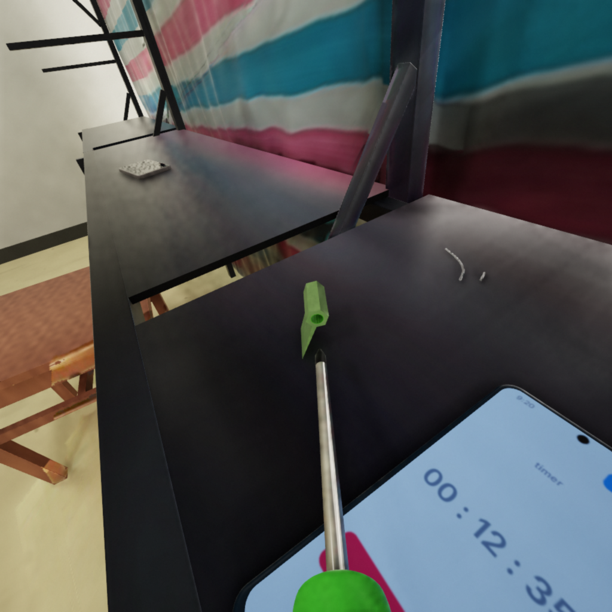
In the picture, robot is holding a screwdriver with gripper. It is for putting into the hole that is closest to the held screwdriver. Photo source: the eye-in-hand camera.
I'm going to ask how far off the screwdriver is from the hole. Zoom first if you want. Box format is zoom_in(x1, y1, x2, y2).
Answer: zoom_in(260, 300, 360, 400)
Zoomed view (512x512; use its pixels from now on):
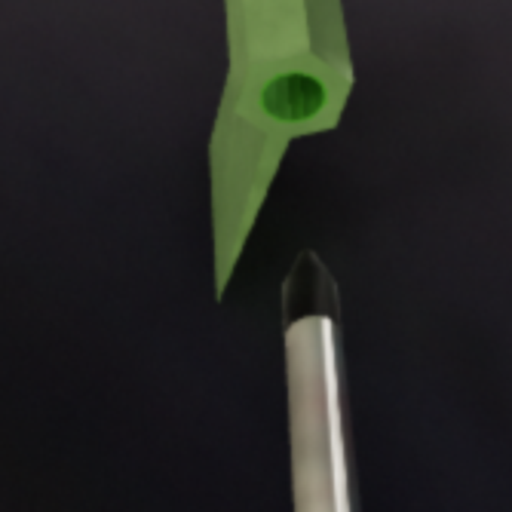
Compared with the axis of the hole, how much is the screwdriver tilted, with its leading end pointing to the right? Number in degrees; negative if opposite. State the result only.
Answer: +1
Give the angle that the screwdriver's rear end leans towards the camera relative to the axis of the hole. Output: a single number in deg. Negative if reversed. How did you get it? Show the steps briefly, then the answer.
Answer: If it were straight, the screwdriver would be seen about 48° from end-on
It's seen about 32° from end-on
Its rear end leans 48 - 32 = 16° nearer to the camera, so its leading end points further from the camera
So: +16
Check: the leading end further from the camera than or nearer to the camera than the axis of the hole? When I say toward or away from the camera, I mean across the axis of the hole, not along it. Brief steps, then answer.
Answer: Leading end at (306, 254), hole at (293, 97)
Gap along the axis ≈ 19.8 mm
Pushed straight in, it lands at (293, 132)
Its miss has a component of 34.6 px further from the camera
Scale that way ≈ 6.16 px/mm
Offset = 34.6 / 6.16 = 5.6 mm
So: Further
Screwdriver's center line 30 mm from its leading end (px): (320, 428)
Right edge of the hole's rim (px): (324, 94)
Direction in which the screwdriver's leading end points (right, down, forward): [0.00, -0.41, 0.91]
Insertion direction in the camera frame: [-0.05, -0.63, 0.77]
